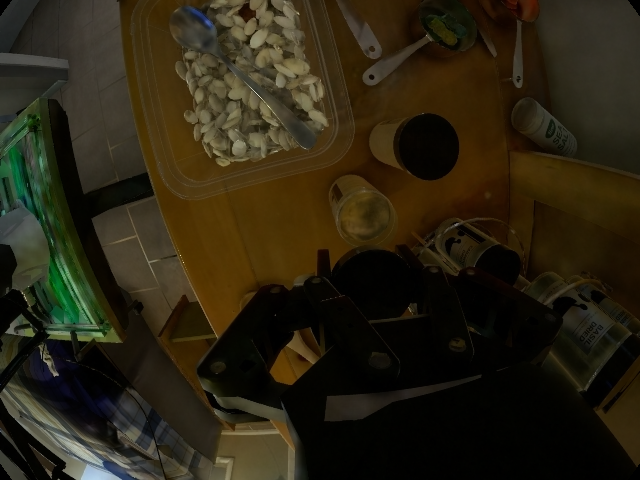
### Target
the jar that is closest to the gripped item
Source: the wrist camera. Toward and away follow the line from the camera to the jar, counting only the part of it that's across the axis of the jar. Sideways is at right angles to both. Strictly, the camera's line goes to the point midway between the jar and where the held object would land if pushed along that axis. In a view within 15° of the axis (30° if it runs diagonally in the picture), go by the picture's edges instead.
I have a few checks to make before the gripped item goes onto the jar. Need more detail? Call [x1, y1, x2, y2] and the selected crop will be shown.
[280, 140, 500, 360]
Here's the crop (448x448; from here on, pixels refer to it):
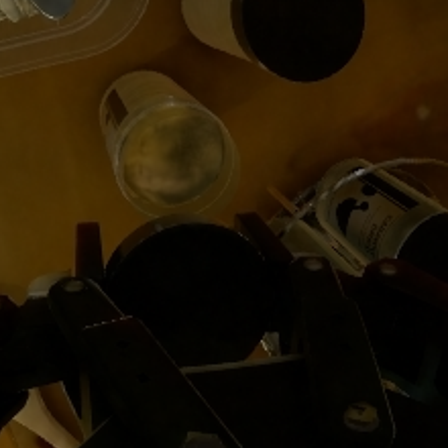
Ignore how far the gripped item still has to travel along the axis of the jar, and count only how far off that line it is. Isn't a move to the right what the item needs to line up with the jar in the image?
Yes
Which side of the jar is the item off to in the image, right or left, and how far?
Left, 16.8 mm
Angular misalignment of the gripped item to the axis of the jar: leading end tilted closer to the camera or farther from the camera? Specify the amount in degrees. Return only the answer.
Farther, 10°
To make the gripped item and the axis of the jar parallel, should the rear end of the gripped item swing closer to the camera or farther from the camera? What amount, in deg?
Farther, 10°
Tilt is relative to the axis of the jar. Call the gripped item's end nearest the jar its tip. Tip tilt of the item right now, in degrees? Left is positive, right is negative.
+5°
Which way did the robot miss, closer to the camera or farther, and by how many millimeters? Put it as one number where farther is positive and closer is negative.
+13.5 mm
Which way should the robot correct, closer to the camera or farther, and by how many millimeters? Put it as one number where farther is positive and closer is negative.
-13.5 mm
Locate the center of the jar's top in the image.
(183, 174)
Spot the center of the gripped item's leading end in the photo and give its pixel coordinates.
(181, 293)
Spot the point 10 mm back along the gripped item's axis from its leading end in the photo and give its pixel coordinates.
(190, 306)
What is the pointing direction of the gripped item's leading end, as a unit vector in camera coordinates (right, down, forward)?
[-0.05, -0.19, 0.98]
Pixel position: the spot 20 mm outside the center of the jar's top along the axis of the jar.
(198, 197)
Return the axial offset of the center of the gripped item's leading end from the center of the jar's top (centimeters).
3.97 cm
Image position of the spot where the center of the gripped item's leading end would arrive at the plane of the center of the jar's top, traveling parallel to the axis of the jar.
(156, 231)
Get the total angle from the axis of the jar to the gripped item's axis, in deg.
11°
